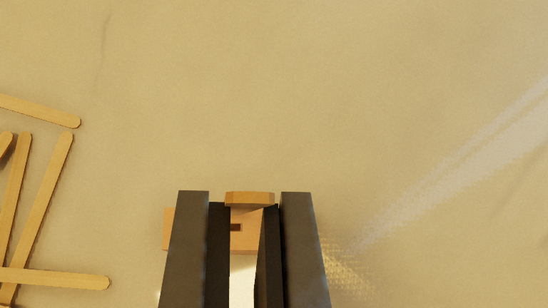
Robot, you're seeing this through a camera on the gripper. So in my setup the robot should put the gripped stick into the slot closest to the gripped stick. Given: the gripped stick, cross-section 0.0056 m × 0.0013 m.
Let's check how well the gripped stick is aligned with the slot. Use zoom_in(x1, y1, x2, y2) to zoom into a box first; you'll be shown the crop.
zoom_in(190, 170, 290, 270)
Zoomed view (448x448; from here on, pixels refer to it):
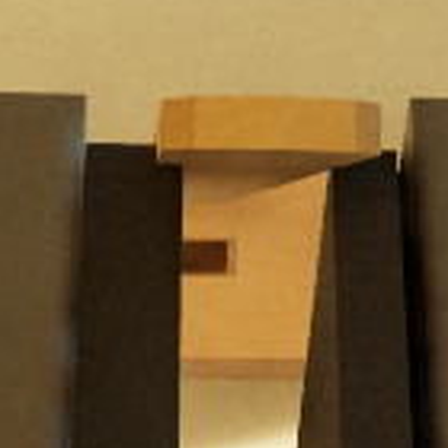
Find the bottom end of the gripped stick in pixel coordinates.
(182, 195)
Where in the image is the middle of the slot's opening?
(183, 256)
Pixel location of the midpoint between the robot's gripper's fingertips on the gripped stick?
(232, 328)
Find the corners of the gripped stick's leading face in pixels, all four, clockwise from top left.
(152, 186), (211, 187), (211, 204), (152, 203)
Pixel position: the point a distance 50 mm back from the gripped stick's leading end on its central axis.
(196, 184)
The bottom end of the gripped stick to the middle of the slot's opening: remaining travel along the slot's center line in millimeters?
Hard to tell when looking along the axis: roughly 0 to 8 mm. A look from the side would settle it.
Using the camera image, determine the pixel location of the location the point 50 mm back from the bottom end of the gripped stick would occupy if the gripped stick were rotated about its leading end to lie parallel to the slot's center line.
(80, 91)
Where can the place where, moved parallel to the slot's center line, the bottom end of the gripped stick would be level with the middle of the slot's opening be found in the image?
(185, 199)
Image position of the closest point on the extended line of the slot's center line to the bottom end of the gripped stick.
(179, 253)
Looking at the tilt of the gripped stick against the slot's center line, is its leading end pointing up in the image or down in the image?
Up
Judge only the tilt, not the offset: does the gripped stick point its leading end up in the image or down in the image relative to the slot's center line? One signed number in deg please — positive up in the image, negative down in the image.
6.2
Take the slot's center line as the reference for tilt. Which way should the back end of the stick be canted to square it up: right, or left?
It should be canted left.
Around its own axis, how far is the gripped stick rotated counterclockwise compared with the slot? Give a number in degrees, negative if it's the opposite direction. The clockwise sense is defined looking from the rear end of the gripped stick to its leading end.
-0.5
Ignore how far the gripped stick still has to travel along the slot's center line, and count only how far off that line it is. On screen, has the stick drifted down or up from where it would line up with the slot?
Up
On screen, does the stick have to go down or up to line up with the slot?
Down
